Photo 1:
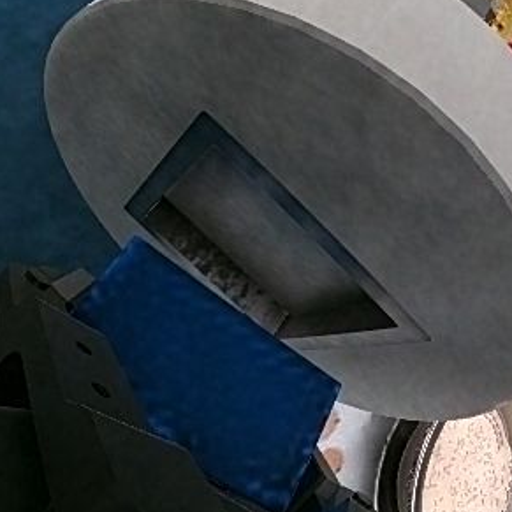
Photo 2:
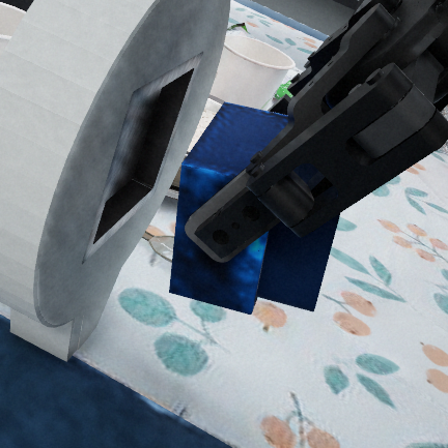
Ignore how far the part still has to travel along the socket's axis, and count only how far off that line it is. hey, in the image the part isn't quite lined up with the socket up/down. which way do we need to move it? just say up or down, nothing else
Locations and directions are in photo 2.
up
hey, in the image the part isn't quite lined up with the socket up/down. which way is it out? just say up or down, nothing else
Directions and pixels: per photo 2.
down
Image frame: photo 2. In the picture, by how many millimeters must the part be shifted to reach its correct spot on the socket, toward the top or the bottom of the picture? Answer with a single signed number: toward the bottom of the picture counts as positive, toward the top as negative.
-6.5 mm
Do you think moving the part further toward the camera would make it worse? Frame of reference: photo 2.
No
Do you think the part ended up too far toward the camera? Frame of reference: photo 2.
No
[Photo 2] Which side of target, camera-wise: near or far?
Far.
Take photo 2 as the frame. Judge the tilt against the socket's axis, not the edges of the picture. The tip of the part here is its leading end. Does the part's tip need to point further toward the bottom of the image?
No
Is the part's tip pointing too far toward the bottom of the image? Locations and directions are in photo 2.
Yes
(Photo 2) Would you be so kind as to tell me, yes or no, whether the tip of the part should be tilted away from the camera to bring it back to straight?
No
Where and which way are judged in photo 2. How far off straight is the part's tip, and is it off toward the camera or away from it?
3°, away from the camera
